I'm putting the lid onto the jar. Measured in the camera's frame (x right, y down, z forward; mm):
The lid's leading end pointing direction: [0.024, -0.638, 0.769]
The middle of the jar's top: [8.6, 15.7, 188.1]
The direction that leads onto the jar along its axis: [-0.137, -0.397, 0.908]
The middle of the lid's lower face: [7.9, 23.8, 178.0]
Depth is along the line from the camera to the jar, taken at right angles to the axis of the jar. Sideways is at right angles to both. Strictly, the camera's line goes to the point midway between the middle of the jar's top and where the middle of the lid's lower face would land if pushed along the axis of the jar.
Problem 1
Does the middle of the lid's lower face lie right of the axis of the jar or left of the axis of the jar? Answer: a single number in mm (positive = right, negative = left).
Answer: -3.4
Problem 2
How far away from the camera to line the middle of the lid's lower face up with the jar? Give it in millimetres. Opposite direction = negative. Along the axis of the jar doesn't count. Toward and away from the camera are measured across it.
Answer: -2.4
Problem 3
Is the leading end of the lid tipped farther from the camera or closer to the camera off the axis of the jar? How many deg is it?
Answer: closer, 13 degrees
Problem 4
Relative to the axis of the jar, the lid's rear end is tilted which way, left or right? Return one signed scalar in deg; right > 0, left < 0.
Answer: -14
